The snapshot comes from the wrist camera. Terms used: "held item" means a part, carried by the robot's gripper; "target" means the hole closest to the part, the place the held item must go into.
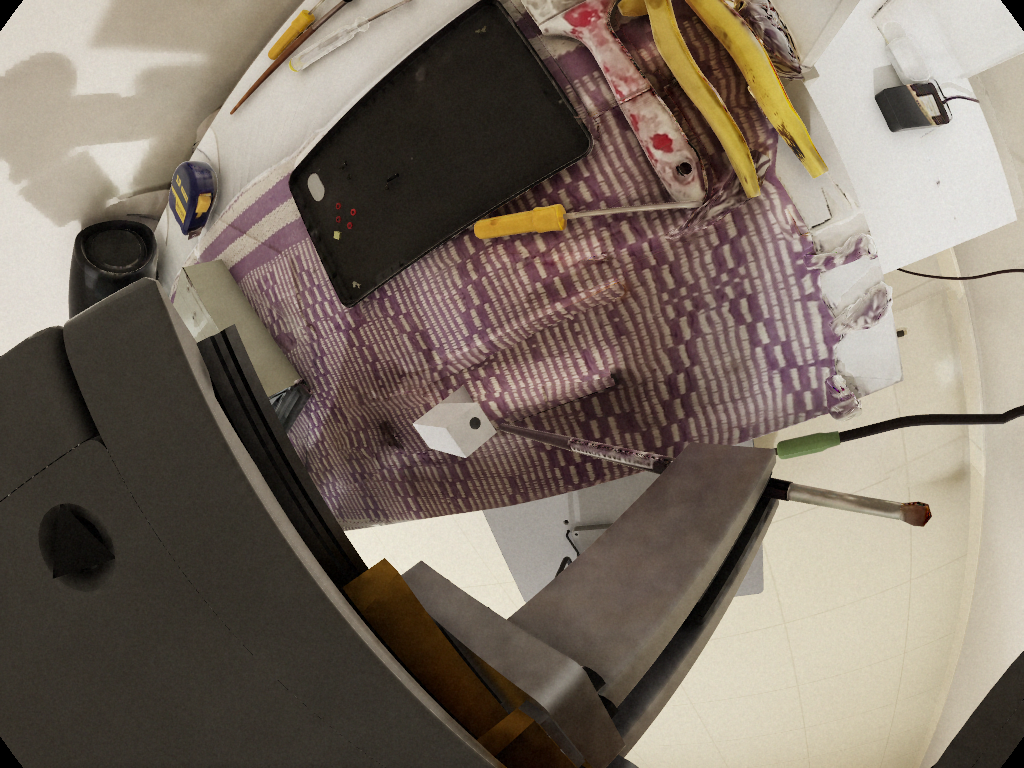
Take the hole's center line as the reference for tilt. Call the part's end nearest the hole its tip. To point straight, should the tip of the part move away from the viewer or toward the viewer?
away

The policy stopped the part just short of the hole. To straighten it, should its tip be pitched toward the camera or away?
Its tip should be pitched away from the camera.

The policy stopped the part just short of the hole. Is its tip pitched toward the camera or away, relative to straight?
Its tip is pitched toward the camera.

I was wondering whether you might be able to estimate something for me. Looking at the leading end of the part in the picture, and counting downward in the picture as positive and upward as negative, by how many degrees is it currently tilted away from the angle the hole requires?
-5°

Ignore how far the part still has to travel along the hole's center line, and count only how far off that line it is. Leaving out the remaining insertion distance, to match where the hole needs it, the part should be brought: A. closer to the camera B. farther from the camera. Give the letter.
A

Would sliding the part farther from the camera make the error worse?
Yes

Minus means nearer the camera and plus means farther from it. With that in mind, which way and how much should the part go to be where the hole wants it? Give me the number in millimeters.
-8.4 mm
